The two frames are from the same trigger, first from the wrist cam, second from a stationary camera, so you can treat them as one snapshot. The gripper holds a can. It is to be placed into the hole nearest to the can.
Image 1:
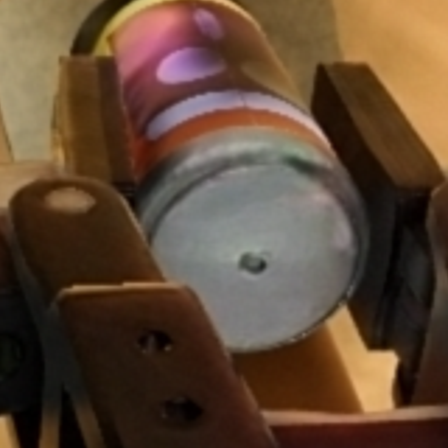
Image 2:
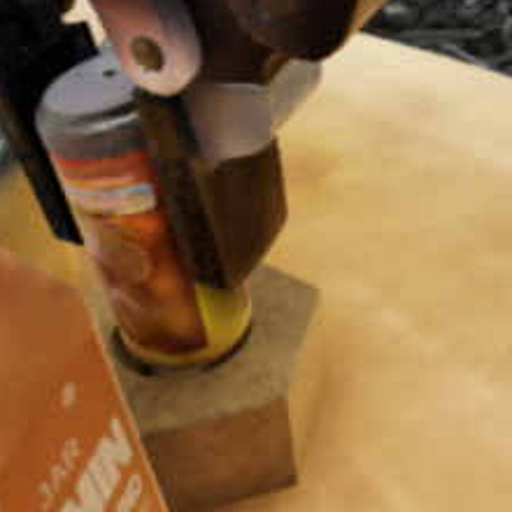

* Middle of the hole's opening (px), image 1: (169, 74)
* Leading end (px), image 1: (179, 70)
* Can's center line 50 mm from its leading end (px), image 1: (229, 239)
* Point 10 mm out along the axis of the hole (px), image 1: (175, 94)
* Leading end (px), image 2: (187, 321)
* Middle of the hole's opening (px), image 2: (180, 326)
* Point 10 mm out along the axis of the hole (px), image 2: (170, 289)
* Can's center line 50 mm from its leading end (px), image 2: (113, 110)
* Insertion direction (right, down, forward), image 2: [0.28, 0.81, 0.51]
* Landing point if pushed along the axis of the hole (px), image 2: (188, 325)
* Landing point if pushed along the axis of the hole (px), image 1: (179, 68)

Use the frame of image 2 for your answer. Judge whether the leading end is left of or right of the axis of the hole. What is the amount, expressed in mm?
Right, 2 mm

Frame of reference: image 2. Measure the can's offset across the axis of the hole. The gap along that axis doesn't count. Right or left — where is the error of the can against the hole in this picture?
Right

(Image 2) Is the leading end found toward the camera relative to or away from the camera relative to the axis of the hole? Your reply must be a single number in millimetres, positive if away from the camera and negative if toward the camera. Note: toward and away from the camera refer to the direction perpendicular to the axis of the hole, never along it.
0

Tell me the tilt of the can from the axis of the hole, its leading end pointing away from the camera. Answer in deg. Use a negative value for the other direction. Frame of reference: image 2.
5

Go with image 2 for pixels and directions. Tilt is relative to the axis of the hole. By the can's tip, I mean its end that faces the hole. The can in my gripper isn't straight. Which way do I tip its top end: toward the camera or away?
Away from the camera.

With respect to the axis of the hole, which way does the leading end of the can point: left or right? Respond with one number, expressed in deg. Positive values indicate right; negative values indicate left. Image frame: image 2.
3

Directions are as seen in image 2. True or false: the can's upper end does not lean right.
true
